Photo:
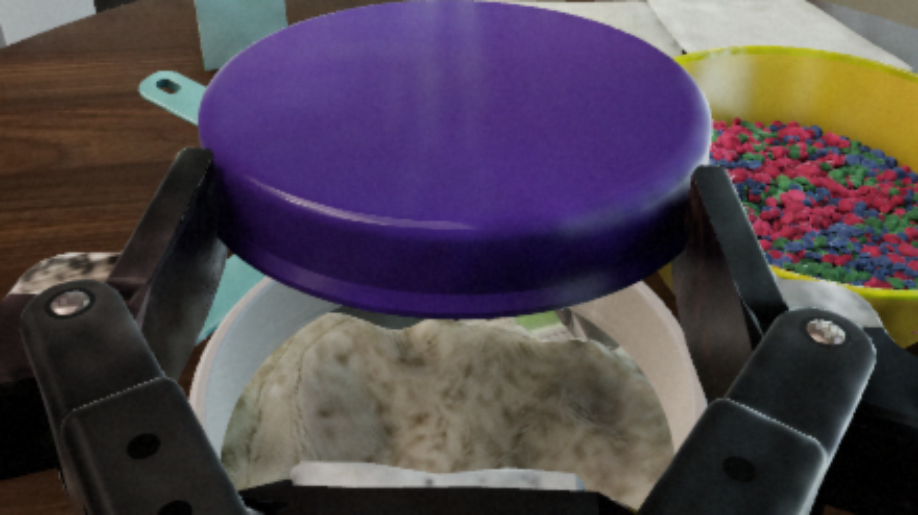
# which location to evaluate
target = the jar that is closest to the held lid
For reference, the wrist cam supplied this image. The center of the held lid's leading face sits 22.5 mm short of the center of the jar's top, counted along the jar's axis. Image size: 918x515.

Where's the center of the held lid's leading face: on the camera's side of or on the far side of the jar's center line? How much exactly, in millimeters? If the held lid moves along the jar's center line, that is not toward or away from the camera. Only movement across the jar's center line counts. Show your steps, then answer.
Lower end at [453, 155], jar at [449, 366]
Gap along the axis ≈ 22.5 mm
Pushed straight on, it lands at [451, 247]
Its miss has a component of 117.7 px away from the camera
Scale that way ≈ 3.72 px/mm
Offset = 117.7 / 3.72 = 31.6 mm
=> far side, 31.6 mm

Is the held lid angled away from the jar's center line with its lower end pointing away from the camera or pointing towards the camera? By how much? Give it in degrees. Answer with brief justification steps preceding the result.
Lower end at [453, 155]
10 mm back along its center line: [454, 108]
If it were straight, that would be at [454, 110]
The difference has a component of 2.1 px away from the camera
At about 2.86 px/mm, that's 2.1 / 2.86 = 0.7 mm
Its tail end leans asin(0.7 / 10) = 4° that way, so its lower end points towards the camera
=> towards, 4 degrees

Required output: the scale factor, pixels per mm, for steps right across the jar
5.8

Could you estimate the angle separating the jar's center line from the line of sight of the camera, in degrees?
43 degrees

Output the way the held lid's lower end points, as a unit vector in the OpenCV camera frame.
[-0.01, 0.87, 0.49]

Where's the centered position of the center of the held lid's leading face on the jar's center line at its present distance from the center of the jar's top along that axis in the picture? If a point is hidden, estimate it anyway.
[452, 267]
